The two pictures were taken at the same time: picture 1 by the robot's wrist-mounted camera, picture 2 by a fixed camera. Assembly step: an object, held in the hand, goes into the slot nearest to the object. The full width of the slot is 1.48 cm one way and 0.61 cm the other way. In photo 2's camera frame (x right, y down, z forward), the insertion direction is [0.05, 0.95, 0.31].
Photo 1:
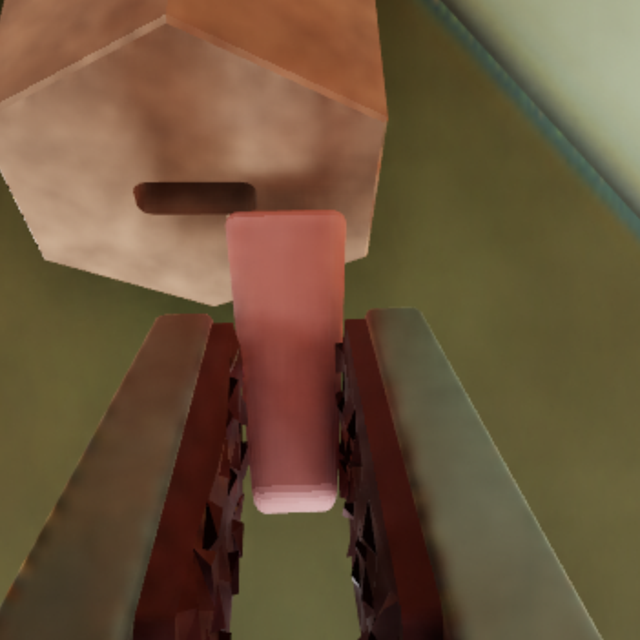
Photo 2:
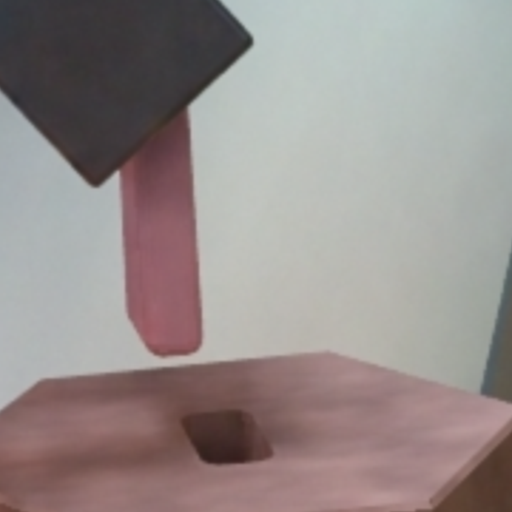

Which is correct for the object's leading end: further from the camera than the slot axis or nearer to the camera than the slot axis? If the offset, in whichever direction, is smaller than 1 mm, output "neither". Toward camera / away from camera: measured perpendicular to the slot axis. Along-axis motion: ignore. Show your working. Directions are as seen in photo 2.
Photo 2: leading end at [165, 339], slot at [226, 437]
Photo 1: leading end at [285, 218], slot at [196, 198]
Let g be the gap along the axis, d the offset away from photo 2's camera, and s the offset to the right in photo 2
s ≈ -4.6 mm
In photo 2 it looks 8.5 mm out along the axis: 0.95 g + 0.3 d = 8.5
In photo 1 it looks 10.3 mm across the axis (right is positive): 1.0 d = 10.3
Solving: g = 5.7 mm, d = 10.3 mm
=> Further
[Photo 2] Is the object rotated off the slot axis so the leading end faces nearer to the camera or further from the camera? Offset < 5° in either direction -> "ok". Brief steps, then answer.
If it were straight, the object would be seen about 74° from end-on
It's seen about 75° from end-on
Its back end leans 75 - 74 = 1° further from the camera, so its leading end points nearer to the camera
=> ok
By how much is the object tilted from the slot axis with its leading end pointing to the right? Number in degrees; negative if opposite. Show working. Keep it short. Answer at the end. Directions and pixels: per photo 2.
Leading end at [165, 339]
10 mm back along its center line: [158, 224]
If it were straight, that would be at [158, 225]
The difference has a component of 0.3 px to the right
At about 11.97 px/mm, that's 0.3 / 11.97 = 0.0 mm
Its back end leans asin(0.0 / 10) = 0° that way
=> 0
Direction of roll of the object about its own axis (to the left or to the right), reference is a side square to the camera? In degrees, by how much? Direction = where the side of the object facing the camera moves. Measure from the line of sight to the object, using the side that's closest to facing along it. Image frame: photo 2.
8° right
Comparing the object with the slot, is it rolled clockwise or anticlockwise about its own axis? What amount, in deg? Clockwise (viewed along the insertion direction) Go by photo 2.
0°
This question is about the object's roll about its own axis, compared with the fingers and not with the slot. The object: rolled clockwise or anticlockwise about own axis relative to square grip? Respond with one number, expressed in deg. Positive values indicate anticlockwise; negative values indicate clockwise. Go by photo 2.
-1
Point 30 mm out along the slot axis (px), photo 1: [182, 427]
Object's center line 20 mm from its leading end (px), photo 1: [291, 374]
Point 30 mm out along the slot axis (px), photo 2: [206, 83]
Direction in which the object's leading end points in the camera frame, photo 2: [0.04, 0.96, 0.29]
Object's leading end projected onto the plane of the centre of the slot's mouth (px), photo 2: [169, 403]
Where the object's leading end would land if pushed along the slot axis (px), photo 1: [285, 181]
